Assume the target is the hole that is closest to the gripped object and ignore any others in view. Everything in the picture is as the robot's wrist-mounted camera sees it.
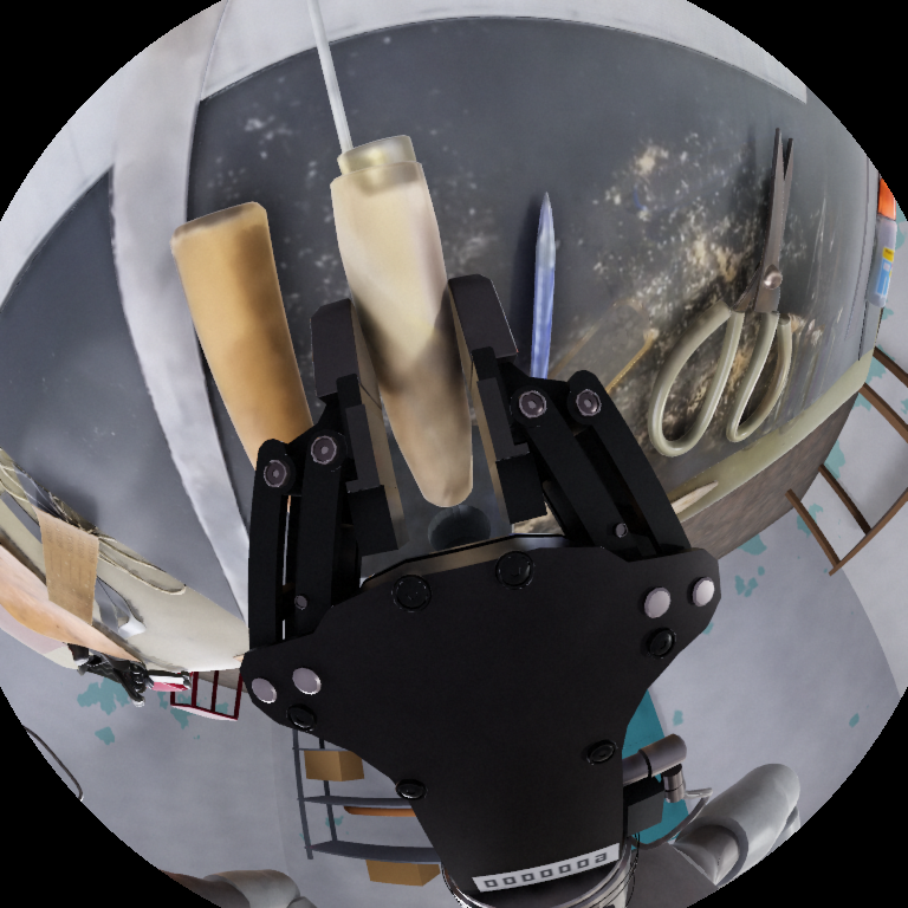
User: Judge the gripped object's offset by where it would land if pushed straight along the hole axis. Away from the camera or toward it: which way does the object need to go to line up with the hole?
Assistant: toward
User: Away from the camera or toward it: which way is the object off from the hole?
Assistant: away
